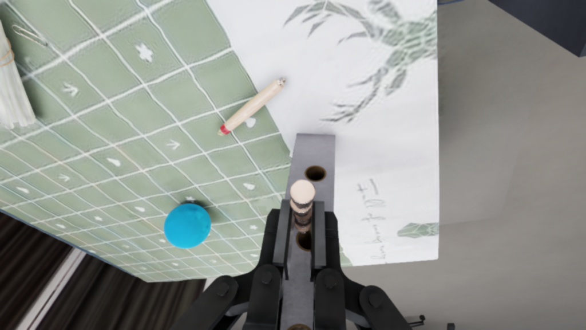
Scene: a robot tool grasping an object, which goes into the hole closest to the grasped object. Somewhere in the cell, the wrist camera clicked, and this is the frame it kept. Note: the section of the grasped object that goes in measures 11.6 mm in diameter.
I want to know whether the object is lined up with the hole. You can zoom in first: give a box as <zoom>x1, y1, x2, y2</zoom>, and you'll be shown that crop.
<zoom>260, 170, 360, 270</zoom>
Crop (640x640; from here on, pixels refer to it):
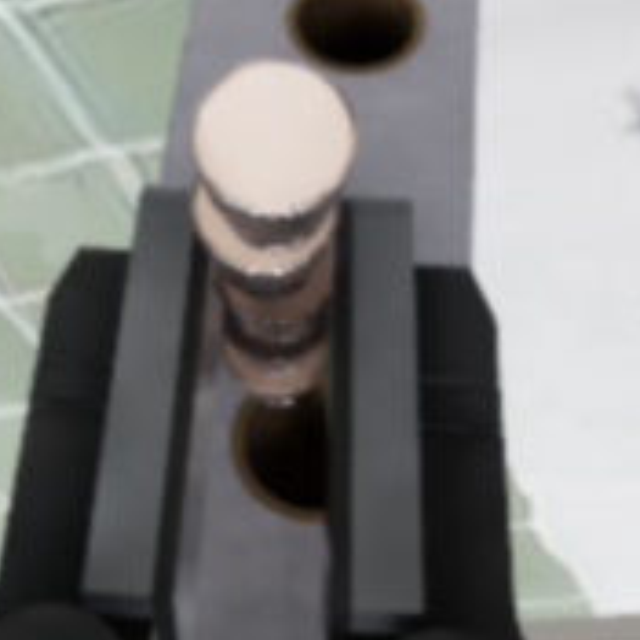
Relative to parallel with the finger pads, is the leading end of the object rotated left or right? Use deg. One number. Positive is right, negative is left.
0.0
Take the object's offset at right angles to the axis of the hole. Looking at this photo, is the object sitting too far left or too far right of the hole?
It's sitting too far left.
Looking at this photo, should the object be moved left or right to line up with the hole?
It should be moved right.
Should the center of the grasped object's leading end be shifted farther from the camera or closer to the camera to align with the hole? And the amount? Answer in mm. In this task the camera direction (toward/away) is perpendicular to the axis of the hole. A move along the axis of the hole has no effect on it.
4.0 mm closer
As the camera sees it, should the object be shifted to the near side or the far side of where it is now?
the near side
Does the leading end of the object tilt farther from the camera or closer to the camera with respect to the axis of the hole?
farther
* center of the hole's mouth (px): (316, 440)
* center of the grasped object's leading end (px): (277, 370)
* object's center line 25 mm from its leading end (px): (275, 318)
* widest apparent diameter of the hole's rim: 148 px
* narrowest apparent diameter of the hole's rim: 135 px
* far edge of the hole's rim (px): (315, 374)
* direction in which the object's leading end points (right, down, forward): [0.05, 0.43, 0.90]
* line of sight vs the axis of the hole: 27.7 degrees
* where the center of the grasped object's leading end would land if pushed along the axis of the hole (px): (278, 408)
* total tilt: 18.4 degrees
